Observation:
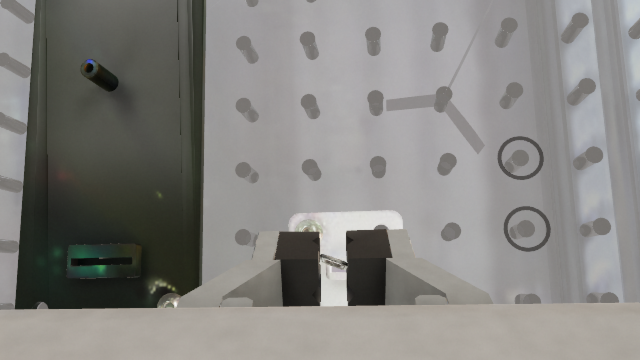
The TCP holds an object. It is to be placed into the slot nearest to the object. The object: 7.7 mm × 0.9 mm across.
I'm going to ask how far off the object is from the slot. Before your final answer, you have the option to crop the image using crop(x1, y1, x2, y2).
crop(300, 210, 400, 310)
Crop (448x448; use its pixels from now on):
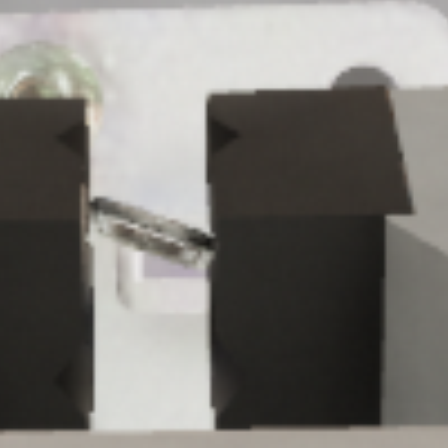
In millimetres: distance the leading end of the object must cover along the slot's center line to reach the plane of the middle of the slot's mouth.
Can't tell exactly from nearly end-on: roughly 18 to 38 mm. A look from the side would help.
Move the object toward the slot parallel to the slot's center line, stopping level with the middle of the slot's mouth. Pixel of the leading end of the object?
(192, 258)
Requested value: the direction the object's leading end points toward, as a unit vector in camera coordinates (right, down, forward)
[0.03, 0.18, 0.98]
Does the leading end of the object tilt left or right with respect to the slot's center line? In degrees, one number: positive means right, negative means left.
-5
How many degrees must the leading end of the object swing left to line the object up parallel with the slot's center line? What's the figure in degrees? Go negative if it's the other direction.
-5
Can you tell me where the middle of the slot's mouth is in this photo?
(198, 263)
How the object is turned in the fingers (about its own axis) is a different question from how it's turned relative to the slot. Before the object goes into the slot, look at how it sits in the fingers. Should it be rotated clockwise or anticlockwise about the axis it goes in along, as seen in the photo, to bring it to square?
It should be rotated anticlockwise.
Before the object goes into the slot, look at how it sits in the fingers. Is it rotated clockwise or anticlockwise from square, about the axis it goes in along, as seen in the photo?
It's rotated clockwise from square.
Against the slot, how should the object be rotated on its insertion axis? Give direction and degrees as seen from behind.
Anticlockwise 21°
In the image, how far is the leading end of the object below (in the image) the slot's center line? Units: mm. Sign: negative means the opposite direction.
-0.4
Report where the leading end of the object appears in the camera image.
(148, 246)
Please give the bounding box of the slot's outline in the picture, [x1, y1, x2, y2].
[133, 246, 264, 280]
